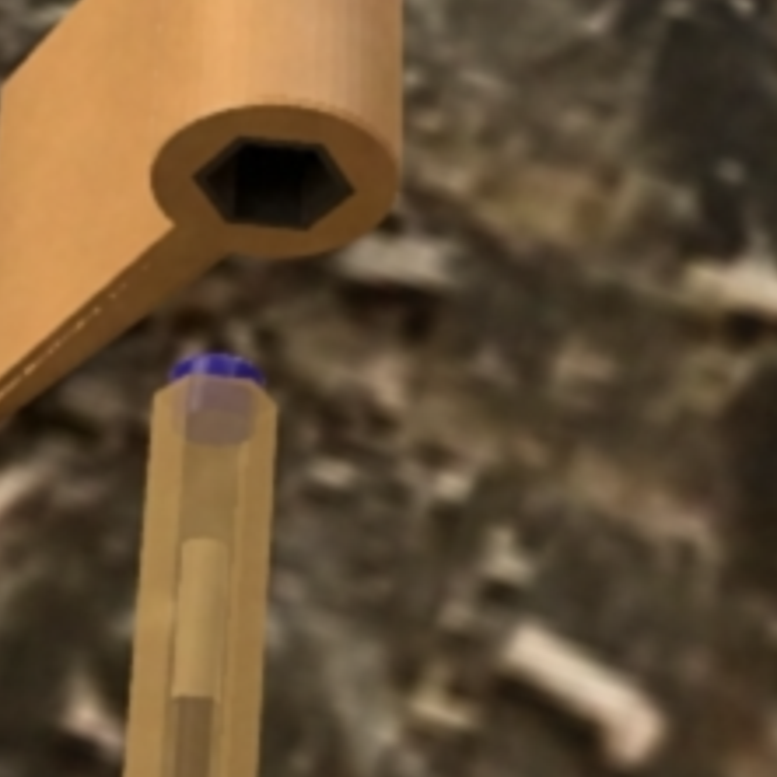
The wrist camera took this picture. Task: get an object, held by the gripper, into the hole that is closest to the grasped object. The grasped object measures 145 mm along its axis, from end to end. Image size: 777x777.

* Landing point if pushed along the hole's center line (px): (230, 142)
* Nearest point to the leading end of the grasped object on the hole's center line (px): (264, 410)
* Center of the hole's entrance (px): (273, 184)
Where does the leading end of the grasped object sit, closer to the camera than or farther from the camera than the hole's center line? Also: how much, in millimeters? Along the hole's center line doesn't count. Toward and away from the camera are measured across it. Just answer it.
Closer, 4.4 mm
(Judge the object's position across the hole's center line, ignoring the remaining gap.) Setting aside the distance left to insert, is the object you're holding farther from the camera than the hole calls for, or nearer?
Nearer
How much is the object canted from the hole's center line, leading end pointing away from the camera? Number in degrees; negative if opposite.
-7
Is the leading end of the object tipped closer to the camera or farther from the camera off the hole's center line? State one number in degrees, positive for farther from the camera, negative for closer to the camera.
-7
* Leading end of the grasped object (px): (217, 371)
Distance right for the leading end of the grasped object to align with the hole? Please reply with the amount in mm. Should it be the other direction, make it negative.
3.1
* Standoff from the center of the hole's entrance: 18.5 mm
